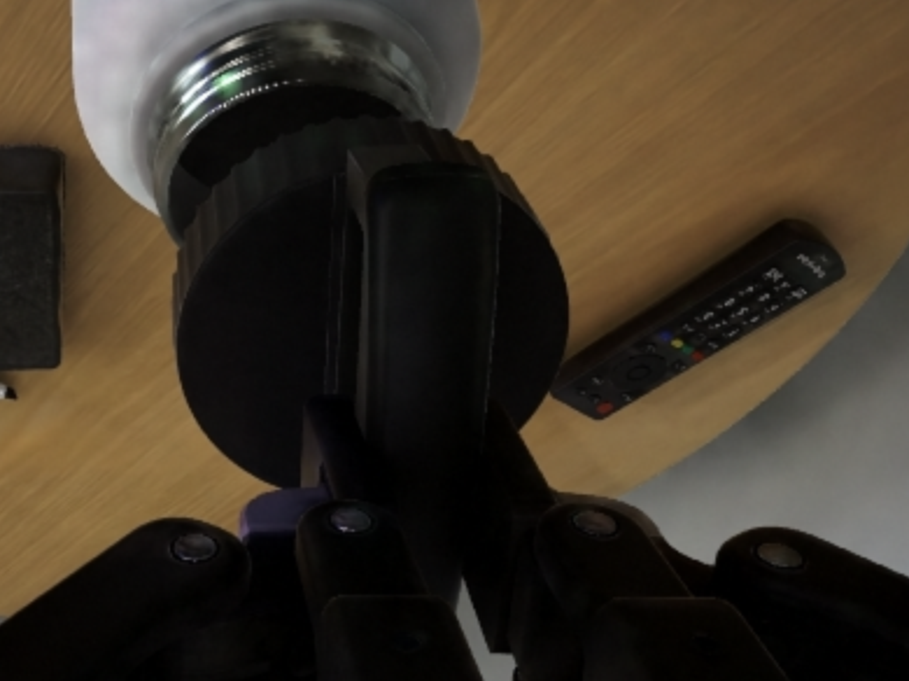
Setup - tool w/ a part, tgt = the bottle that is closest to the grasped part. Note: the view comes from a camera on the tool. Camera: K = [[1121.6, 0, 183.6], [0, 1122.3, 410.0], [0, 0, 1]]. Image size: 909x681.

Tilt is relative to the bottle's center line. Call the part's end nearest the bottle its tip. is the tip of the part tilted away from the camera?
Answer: yes

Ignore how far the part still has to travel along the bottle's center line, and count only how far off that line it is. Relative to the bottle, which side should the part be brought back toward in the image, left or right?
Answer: Left

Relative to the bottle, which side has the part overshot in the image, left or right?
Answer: Right

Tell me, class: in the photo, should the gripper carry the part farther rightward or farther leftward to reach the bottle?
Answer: It should carry it farther leftward.
